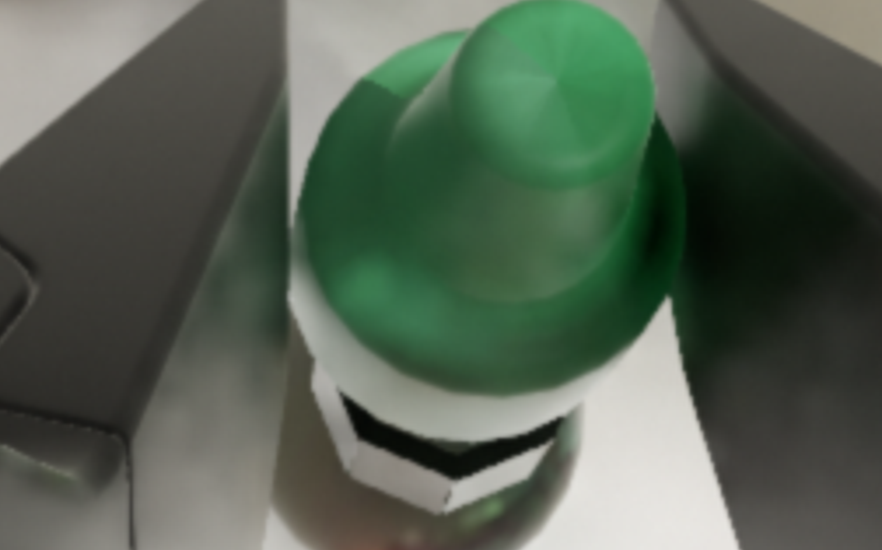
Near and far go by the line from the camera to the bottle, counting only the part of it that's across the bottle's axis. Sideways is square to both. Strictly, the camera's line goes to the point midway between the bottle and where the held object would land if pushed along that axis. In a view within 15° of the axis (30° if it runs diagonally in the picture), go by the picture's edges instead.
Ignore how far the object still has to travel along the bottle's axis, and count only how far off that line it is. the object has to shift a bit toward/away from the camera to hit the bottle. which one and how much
toward, 2.6 mm

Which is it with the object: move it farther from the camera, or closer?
Move it closer to the camera, 2.6 mm.

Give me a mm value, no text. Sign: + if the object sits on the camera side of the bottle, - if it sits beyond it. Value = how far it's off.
-2.6

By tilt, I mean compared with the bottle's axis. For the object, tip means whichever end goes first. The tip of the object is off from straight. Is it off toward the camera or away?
away

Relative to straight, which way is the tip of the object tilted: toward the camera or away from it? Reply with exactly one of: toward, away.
away
